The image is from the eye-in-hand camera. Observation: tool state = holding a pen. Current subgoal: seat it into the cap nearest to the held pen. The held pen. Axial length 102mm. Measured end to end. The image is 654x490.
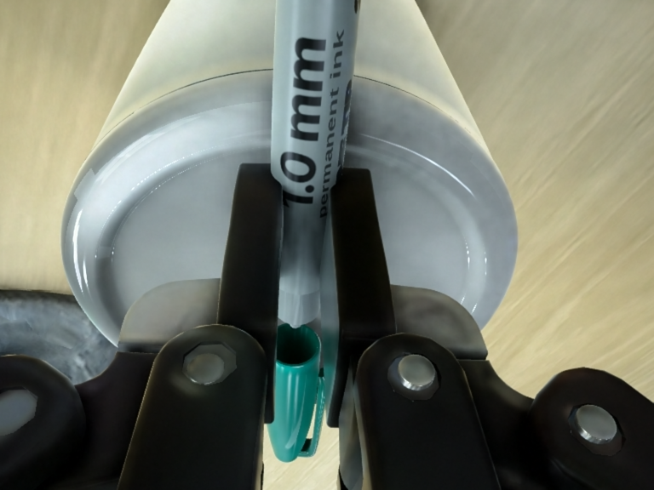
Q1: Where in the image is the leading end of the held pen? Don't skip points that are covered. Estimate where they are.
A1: (295, 325)
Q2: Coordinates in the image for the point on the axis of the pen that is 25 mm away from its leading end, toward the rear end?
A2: (301, 243)
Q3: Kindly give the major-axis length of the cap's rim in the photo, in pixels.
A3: 49
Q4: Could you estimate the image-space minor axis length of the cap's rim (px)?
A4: 39
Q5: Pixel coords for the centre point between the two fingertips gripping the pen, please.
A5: (303, 210)
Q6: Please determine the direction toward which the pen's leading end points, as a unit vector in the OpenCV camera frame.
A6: [-0.08, 0.69, 0.72]
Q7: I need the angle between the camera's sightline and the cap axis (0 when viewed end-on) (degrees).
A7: 36
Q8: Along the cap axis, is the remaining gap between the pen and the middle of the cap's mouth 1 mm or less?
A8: no
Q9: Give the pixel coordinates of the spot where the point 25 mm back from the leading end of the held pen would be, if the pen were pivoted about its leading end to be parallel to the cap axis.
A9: (300, 240)
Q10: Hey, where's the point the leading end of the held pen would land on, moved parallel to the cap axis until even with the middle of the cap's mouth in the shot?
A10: (294, 344)
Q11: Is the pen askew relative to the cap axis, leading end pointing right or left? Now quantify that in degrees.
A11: 0 degrees
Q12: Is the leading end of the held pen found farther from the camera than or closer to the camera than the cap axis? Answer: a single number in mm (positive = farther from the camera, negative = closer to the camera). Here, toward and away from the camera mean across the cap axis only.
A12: -0.3
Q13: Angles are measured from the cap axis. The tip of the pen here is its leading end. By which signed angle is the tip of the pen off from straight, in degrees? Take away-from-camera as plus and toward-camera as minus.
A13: +2°
